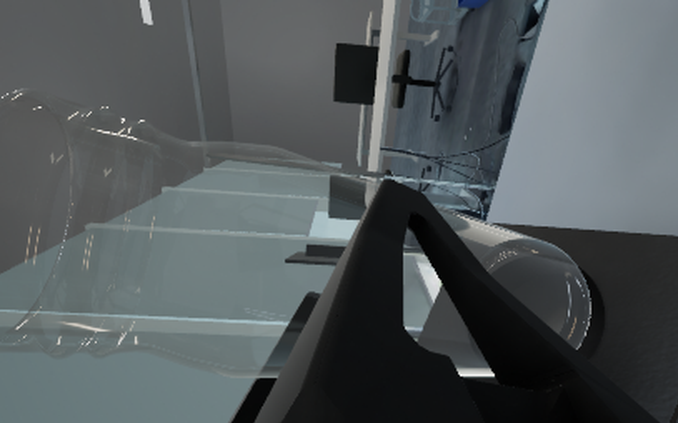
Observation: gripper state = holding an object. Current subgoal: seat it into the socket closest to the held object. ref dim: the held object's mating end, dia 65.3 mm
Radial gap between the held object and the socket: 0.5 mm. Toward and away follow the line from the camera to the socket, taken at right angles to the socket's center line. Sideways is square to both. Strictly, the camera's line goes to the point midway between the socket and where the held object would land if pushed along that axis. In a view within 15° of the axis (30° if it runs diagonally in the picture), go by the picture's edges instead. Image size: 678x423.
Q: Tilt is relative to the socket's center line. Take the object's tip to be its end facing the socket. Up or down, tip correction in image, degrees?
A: Down 12°

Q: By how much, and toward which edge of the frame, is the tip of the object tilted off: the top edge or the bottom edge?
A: 12° toward the top edge

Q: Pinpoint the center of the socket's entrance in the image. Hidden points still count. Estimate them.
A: (524, 316)

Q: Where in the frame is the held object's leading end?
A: (518, 305)

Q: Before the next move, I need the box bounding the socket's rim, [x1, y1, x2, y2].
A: [467, 255, 604, 386]

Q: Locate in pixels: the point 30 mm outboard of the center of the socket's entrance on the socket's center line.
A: (489, 297)

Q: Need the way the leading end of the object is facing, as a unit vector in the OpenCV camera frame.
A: [0.87, 0.17, 0.46]

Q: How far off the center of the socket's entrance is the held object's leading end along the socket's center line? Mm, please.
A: 9 mm

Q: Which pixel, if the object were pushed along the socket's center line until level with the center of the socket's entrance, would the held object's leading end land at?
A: (527, 311)
